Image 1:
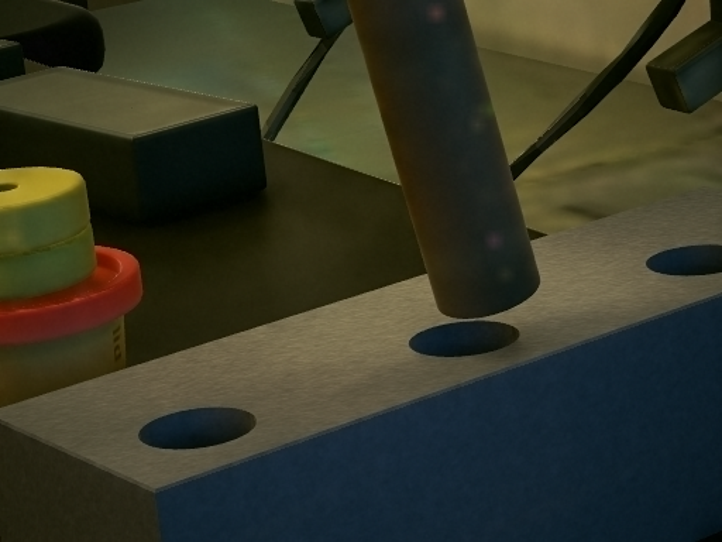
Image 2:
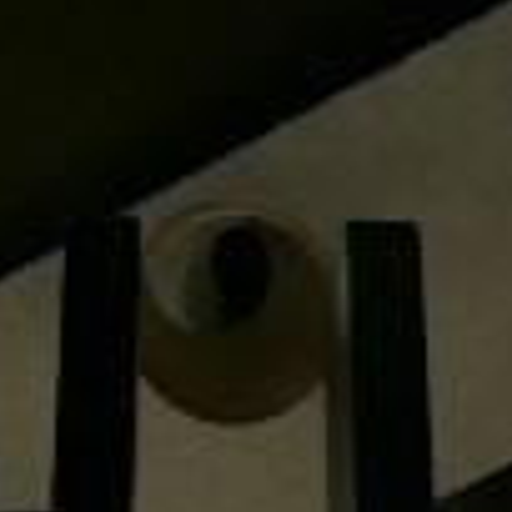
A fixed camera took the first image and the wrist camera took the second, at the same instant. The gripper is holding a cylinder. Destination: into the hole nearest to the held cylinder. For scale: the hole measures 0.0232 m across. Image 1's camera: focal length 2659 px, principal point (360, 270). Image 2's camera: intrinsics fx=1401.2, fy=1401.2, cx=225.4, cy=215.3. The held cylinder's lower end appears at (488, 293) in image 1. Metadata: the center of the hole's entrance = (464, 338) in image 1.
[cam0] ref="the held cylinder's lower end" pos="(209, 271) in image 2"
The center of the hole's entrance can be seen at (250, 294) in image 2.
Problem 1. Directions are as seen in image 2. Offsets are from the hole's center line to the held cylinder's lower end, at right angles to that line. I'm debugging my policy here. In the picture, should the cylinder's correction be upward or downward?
Downward

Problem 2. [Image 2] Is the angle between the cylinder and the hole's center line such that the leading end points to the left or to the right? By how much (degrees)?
Left, 10°

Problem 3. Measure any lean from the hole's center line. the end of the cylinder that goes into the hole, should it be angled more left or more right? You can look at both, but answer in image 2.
right

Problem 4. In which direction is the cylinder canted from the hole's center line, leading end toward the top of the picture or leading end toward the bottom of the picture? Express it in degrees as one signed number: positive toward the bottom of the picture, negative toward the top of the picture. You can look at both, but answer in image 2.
6

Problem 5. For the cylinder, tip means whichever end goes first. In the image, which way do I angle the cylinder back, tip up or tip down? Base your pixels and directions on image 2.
Tip up
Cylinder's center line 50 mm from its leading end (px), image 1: (425, 71)
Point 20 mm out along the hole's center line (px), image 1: (455, 246)
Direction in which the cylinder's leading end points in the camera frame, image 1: [0.27, 0.88, 0.40]
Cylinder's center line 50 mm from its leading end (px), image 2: (221, 292)
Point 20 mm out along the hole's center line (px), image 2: (234, 317)
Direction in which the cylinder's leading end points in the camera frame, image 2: [-0.04, -0.01, 1.00]
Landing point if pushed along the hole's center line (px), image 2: (219, 260)
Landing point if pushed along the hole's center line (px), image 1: (493, 342)
